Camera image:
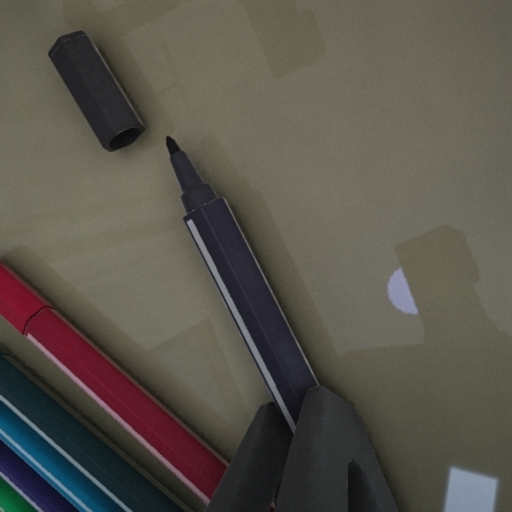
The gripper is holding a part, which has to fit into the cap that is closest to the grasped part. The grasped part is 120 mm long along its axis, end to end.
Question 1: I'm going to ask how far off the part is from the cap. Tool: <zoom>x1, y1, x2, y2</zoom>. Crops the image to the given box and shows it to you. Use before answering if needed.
<zoom>0, 40, 260, 300</zoom>
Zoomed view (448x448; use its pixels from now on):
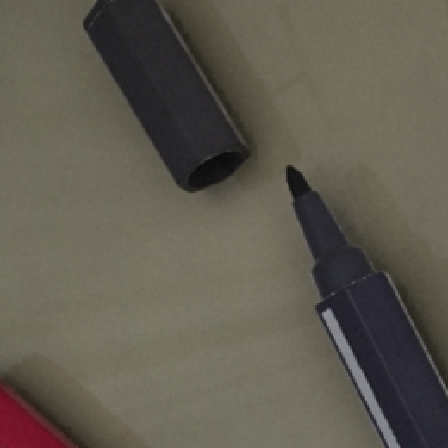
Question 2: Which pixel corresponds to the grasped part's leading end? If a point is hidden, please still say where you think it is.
(287, 165)
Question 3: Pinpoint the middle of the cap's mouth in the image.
(214, 169)
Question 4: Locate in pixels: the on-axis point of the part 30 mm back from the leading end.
(395, 377)
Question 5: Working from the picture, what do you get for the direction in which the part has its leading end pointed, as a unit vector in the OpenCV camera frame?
[-0.45, -0.89, 0.01]
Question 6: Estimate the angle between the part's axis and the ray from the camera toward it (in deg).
75°
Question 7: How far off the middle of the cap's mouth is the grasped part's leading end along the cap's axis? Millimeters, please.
7.6 mm
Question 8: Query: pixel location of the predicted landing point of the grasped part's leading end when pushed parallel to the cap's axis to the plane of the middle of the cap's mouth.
(257, 114)
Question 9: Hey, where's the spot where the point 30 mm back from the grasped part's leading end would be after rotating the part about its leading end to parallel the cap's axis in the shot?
(411, 367)
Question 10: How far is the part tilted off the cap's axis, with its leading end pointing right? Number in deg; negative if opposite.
4
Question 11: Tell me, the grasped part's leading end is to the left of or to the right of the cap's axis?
right
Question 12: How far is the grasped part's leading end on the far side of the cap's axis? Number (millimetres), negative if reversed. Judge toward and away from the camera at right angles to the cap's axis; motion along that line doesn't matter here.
-8.6
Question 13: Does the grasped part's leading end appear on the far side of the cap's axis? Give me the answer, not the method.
no
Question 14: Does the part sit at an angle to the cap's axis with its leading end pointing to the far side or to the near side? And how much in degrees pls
near side, 5°
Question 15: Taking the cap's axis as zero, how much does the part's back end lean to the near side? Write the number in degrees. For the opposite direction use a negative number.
-5
